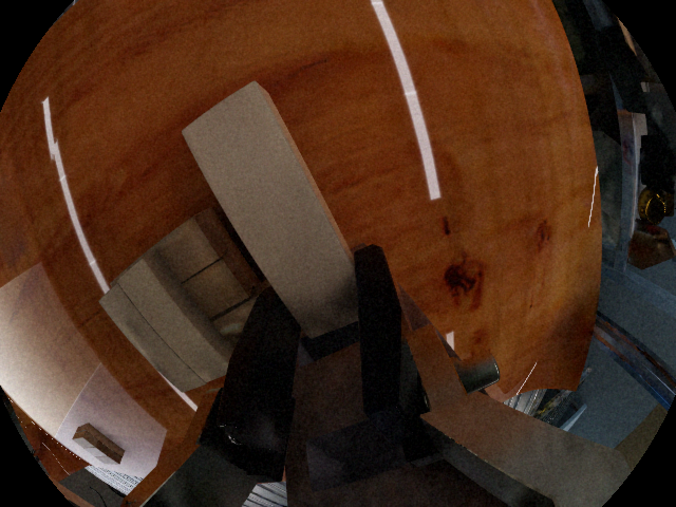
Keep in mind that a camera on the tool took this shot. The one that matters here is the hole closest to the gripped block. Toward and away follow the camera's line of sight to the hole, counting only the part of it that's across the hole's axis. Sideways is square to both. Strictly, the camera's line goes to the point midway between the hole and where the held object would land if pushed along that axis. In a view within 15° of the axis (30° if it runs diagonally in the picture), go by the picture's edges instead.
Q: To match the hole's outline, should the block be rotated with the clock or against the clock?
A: against

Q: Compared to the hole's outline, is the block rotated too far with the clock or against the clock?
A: with

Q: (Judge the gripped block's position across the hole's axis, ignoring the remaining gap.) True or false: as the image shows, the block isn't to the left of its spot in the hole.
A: True

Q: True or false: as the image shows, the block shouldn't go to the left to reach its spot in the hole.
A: False
